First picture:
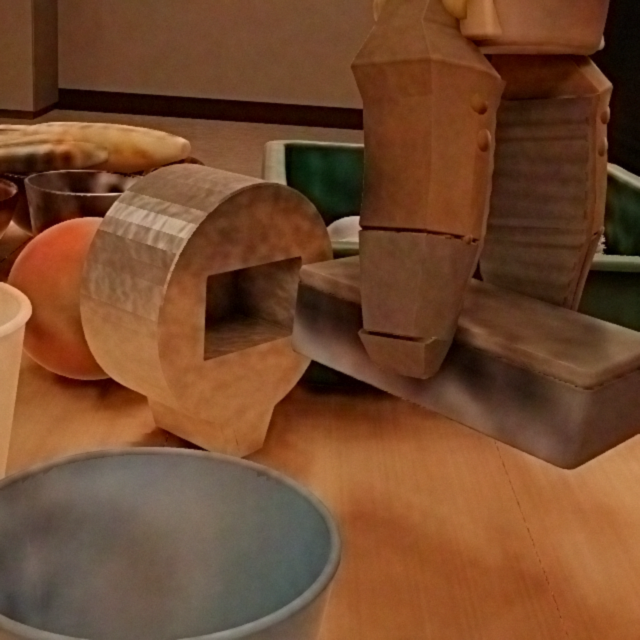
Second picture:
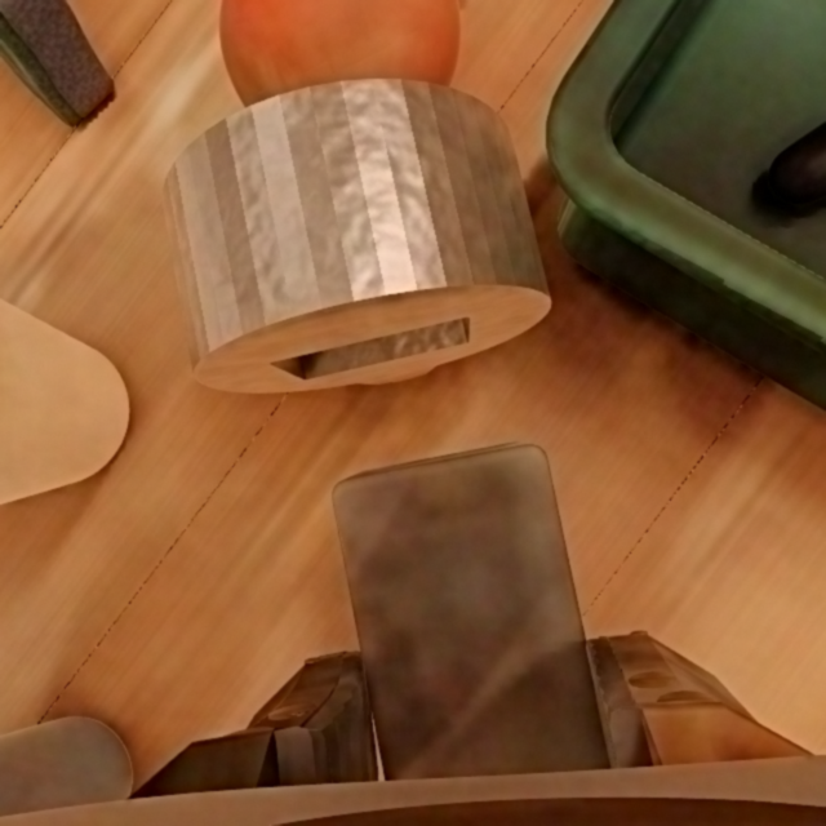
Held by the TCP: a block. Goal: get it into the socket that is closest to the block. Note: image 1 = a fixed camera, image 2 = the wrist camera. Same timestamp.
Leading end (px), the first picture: (337, 297)
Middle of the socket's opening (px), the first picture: (254, 306)
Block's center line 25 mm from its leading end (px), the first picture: (386, 315)
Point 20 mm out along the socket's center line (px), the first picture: (290, 318)
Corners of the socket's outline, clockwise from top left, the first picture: (206, 276), (302, 255), (296, 333), (203, 361)
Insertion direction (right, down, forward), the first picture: [-0.75, -0.25, 0.61]
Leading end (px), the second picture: (436, 458)
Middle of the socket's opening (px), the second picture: (377, 352)
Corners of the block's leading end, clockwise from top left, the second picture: (331, 482), (354, 472), (523, 439), (540, 441)
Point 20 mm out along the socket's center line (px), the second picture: (391, 418)
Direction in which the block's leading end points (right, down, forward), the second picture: [-0.19, -0.98, 0.04]
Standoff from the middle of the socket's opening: 34 mm
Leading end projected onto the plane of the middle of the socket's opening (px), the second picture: (410, 336)
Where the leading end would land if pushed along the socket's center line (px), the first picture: (274, 277)

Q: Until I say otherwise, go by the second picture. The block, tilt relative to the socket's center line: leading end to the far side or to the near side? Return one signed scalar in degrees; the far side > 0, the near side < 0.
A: -2.6

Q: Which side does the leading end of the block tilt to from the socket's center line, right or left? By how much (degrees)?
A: Right, 0.9°

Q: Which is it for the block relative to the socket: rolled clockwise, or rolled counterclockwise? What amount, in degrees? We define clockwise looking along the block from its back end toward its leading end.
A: Clockwise, 1.1°

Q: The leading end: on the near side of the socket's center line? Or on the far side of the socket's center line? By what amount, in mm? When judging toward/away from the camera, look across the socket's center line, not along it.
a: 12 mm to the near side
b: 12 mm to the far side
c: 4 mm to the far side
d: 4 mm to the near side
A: a

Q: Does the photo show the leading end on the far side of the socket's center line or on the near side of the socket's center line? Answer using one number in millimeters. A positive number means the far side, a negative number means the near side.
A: -12

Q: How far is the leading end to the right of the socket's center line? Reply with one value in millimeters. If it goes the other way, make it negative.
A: 10
